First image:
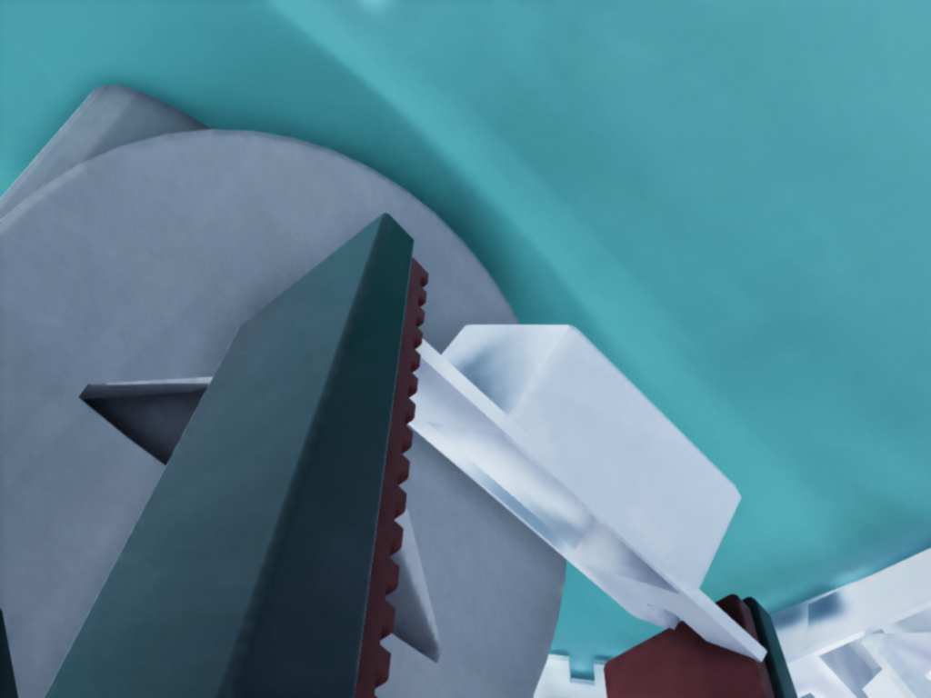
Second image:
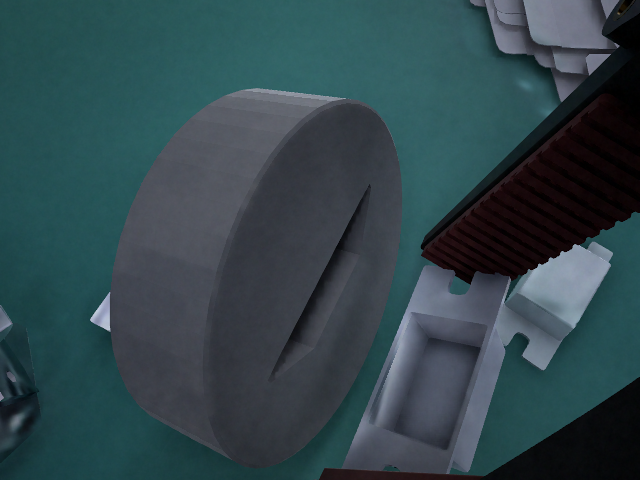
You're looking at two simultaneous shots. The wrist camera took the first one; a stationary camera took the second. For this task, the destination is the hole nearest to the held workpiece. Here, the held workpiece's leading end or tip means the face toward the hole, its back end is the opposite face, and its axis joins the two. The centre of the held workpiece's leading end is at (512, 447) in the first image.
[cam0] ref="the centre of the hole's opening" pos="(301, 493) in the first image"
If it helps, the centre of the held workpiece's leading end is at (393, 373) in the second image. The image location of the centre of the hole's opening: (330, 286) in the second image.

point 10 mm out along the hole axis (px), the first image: (343, 487)
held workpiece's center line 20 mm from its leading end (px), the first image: (612, 456)
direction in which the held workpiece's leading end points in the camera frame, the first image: [-0.53, 0.02, 0.85]
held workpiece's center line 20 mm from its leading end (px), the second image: (465, 394)
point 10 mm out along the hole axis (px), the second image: (363, 296)
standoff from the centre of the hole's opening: 21.5 mm
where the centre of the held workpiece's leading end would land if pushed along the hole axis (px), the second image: (324, 347)
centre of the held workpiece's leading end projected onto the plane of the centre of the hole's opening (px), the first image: (412, 463)
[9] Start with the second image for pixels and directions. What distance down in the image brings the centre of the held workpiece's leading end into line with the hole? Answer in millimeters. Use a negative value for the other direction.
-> -16.6
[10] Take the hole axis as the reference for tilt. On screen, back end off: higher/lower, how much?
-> Higher, 5°
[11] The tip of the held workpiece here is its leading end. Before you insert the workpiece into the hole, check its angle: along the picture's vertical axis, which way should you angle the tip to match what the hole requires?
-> Up
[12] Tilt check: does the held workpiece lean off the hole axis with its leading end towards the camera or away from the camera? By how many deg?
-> away, 11 degrees
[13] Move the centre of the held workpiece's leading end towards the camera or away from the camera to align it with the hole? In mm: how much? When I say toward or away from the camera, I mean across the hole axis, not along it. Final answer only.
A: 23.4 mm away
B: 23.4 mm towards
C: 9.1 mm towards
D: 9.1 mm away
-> C
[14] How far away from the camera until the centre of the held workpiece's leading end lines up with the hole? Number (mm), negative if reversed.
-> -9.1
